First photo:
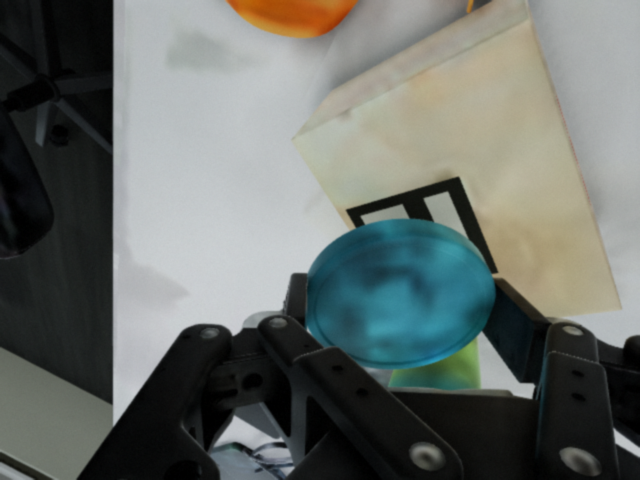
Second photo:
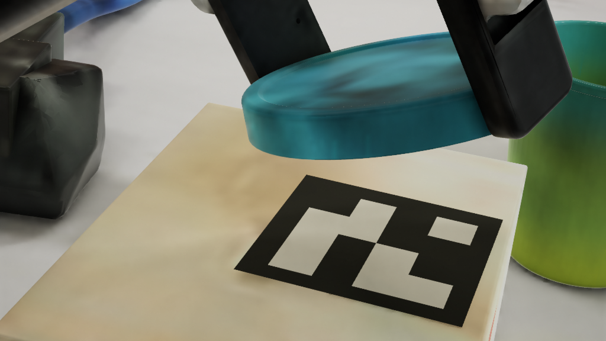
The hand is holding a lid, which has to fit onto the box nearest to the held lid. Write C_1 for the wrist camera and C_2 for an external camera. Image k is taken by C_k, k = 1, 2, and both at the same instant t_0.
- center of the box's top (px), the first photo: (456, 225)
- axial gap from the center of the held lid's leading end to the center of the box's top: 3.83 cm
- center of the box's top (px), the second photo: (302, 233)
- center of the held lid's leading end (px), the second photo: (405, 109)
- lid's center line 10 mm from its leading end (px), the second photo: (398, 66)

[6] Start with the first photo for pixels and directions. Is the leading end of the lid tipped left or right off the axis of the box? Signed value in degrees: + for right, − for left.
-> -18
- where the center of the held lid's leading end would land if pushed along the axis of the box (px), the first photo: (410, 234)

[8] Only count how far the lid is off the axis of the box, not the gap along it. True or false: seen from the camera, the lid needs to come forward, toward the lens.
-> True

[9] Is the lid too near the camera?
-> No
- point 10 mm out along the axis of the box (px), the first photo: (454, 240)
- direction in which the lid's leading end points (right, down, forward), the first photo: [0.01, -0.59, 0.81]
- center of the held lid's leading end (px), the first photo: (394, 293)
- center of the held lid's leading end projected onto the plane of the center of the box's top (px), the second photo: (384, 255)
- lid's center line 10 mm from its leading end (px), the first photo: (398, 312)

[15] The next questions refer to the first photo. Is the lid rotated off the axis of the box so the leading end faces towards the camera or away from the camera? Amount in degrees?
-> away, 4°

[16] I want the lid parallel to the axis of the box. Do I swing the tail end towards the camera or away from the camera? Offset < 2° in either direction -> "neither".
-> away

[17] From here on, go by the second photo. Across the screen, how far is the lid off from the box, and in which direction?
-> 20.5 mm to the right

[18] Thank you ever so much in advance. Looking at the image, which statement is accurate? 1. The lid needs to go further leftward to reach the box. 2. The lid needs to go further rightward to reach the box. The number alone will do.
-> 1

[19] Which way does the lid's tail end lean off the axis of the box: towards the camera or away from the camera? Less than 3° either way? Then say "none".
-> away

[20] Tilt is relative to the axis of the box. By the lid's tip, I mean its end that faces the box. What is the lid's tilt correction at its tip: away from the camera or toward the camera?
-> The tip needs 9° away from the camera.
